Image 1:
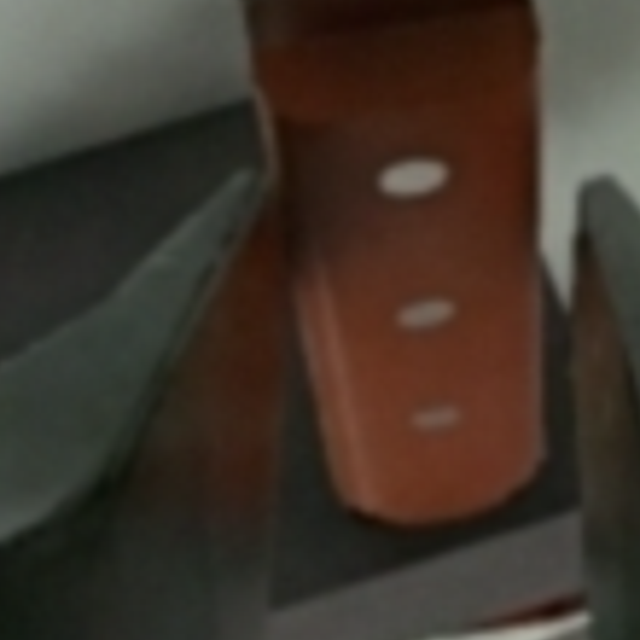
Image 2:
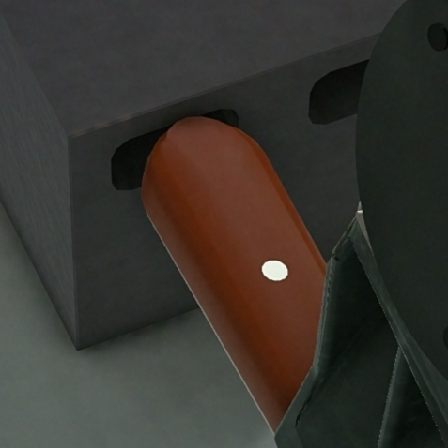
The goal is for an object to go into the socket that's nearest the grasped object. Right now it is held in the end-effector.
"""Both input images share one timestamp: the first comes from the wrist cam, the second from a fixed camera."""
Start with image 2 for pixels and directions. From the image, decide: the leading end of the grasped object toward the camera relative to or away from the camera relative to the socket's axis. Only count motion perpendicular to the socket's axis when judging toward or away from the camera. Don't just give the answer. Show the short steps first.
Image 2: leading end at (182, 141), socket at (175, 149)
Image 1: leading end at (435, 466), socket at (435, 443)
Let g be the gap along the axis, d the offset away from image 2's camera, and s the offset to the right in image 2
s ≈ 2.2 mm
In image 2 it looks -0.8 mm out along the axis: 0.81 g + 0.58 d = -0.8
In image 1 it looks -3.2 mm out along the axis: 0.29 g + 0.81 d - 0.51 s = -3.2
Solving: g = 1.1 mm, d = -3.0 mm
So: toward
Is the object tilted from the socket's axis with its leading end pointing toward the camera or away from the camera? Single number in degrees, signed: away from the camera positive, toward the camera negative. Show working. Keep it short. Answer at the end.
If it were straight, the object would be seen about 54° from end-on
It's seen about 55° from end-on
Its tail end leans 55 - 54 = 1° away from the camera, so its leading end points toward the camera
So: -1
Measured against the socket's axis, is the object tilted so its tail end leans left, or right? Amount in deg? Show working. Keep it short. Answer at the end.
Leading end at (182, 141)
50 mm back along its center line: (283, 321)
If it were straight, that would be at (284, 319)
The difference has a component of 1.6 px left
At about 5.05 px/mm, that's 1.6 / 5.05 = 0.3 mm
Its tail end leans asin(0.3 / 50) = 0° that way
So: 0 degrees
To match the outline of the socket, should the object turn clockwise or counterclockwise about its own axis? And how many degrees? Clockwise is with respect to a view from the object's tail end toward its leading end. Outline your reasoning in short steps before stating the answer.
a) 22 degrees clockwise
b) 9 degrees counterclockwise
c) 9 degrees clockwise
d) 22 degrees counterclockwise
Across its leading end, its midline runs from (156, 147) to (208, 135)
Matched to the socket, that would run from (155, 150) to (208, 132)
So it's rolled about 9° clockwise
So: b
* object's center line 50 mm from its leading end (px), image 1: (422, 330)
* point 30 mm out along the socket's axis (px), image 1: (428, 369)
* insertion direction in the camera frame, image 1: [-0.02, 0.47, 0.88]
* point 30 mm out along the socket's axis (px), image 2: (234, 254)
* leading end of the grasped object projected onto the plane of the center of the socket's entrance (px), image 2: (180, 137)
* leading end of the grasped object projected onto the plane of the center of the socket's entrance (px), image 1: (435, 469)
